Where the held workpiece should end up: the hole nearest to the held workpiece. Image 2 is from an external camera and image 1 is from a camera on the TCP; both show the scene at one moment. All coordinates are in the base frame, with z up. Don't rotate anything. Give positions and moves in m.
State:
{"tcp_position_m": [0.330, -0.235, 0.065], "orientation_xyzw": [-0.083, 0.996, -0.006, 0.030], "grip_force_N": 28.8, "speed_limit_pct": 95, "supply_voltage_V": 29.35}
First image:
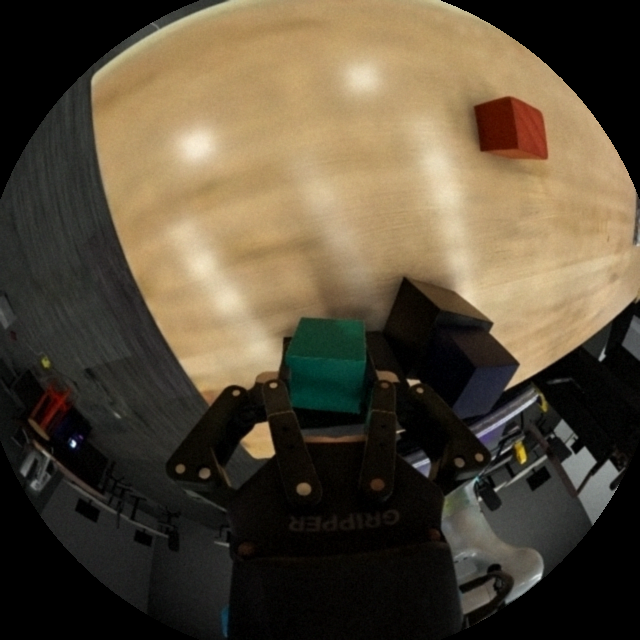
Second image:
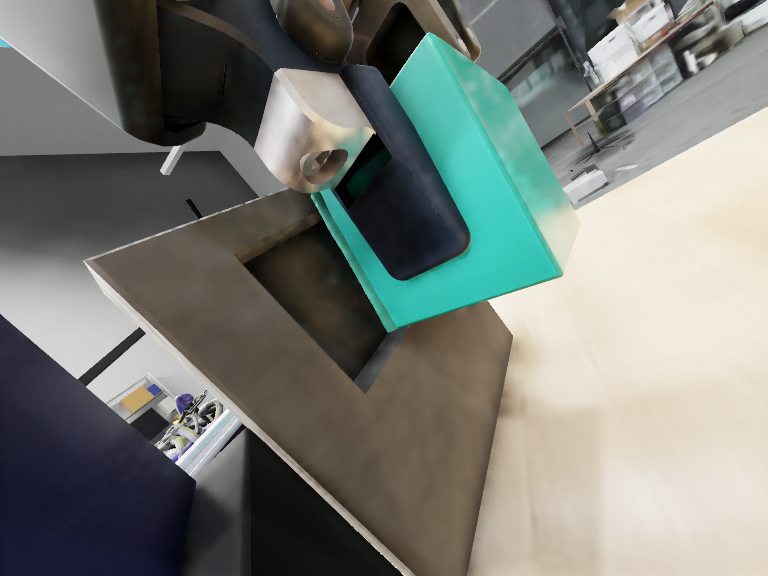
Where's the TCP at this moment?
[0.330, -0.235, 0.065]
